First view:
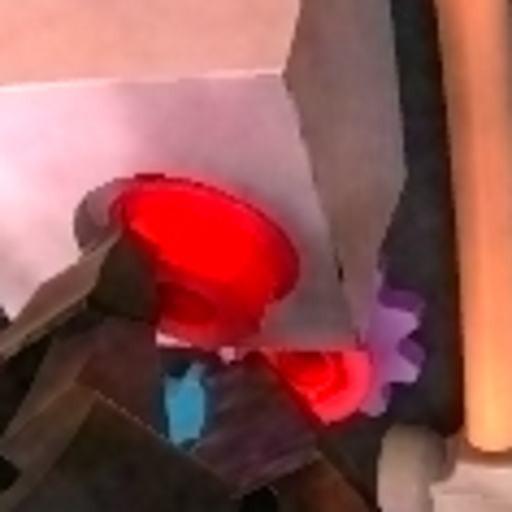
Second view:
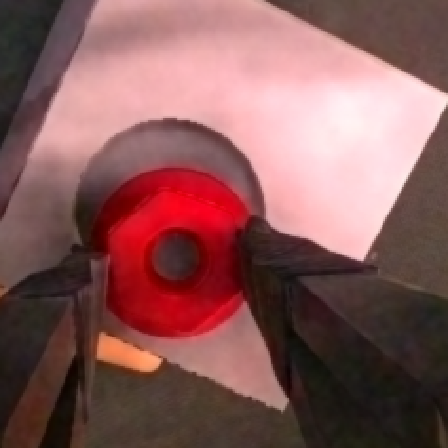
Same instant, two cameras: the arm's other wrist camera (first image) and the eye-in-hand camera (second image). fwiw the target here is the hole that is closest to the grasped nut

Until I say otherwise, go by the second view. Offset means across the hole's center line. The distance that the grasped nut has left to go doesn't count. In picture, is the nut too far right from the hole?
Yes
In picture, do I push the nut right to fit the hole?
No
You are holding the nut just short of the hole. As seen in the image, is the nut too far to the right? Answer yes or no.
Yes
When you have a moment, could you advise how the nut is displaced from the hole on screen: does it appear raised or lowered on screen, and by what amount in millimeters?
Lowered, 7.1 mm
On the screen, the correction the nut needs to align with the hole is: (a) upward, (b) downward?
(a) upward
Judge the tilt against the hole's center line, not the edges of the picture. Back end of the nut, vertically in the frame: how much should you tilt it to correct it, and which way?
6.0°, down
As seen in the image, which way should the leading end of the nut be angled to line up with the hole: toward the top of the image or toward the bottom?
top
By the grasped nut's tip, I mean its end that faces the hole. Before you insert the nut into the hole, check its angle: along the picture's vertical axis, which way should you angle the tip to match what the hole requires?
Up
